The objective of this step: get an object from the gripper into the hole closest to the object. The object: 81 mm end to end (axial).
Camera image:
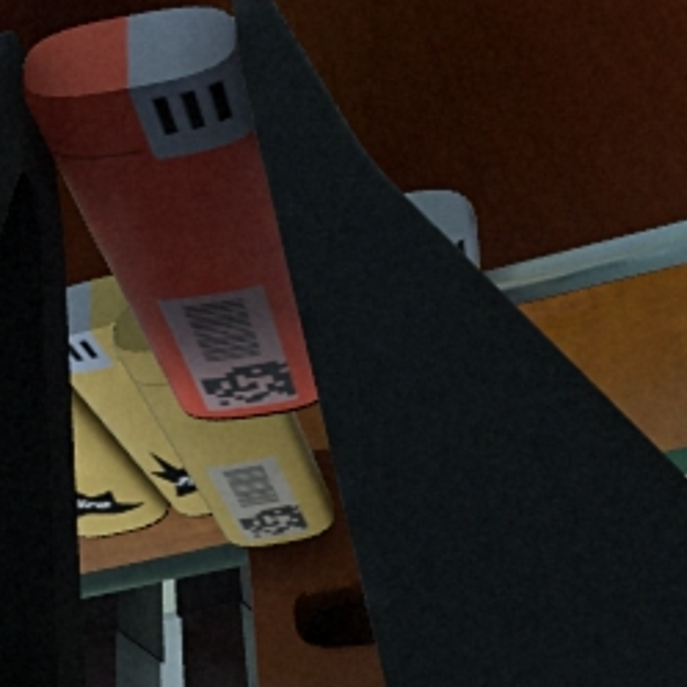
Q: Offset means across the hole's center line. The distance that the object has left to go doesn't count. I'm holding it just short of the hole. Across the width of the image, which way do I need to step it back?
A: To the right.
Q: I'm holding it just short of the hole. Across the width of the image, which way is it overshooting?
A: To the left.
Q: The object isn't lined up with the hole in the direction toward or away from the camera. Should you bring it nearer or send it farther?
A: Nearer
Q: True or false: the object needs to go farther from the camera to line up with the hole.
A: False
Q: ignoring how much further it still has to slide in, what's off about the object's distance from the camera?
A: it's too far
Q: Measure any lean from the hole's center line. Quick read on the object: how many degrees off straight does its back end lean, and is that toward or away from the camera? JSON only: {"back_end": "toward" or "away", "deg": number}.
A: {"back_end": "toward", "deg": 4}
